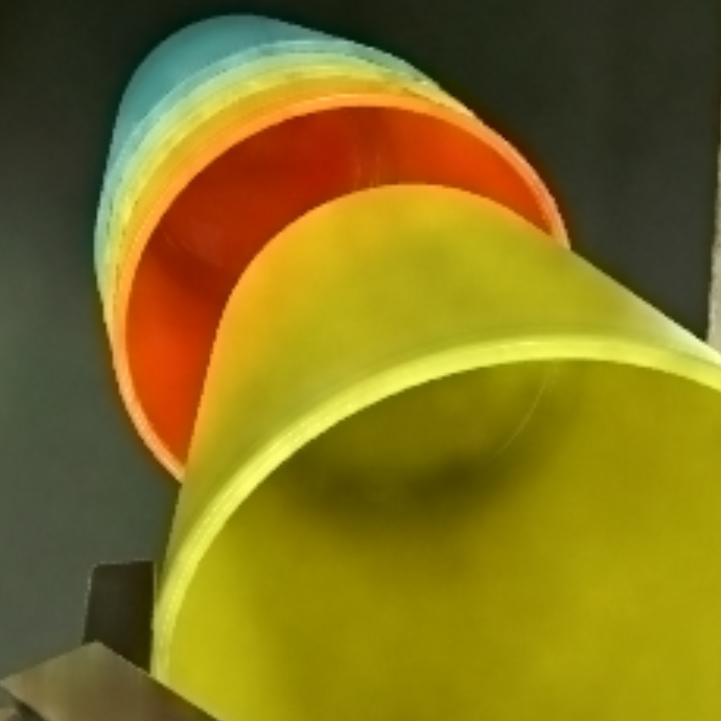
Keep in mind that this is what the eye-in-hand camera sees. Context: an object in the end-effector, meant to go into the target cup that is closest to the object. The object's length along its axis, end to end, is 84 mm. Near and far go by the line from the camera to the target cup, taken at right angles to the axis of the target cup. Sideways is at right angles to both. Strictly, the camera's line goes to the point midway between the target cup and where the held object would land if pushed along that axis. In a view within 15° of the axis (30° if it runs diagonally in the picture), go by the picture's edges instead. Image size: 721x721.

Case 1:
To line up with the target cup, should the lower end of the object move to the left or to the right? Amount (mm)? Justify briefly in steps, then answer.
Leading end at (395,350), target cup at (349,326)
Gap along the axis ≈ 13.5 mm
Pushed straight in, it lands at (374,317)
Its miss has a component of 26.2 px to the right
Scale that way ≈ 6.12 px/mm
Offset = 26.2 / 6.12 = 4.3 mm
Answer: Left, 4.3 mm

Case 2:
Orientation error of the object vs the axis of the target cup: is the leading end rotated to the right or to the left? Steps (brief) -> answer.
Leading end at (395,350)
50 mm back along its center line: (458,515)
If it were straight, that would be at (499,510)
The difference has a component of 36.9 px to the left
At about 8.08 px/mm, that's 36.9 / 8.08 = 4.6 mm
Its rear end leans asin(4.6 / 50) = 5° that way, so its leading end points to the right
Answer: Right
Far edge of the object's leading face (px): (470,473)
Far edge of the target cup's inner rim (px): (449,486)
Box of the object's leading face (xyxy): [229, 190, 560, 495]
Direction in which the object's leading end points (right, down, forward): [-0.07, -0.41, 0.91]
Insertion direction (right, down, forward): [-0.17, -0.40, 0.90]
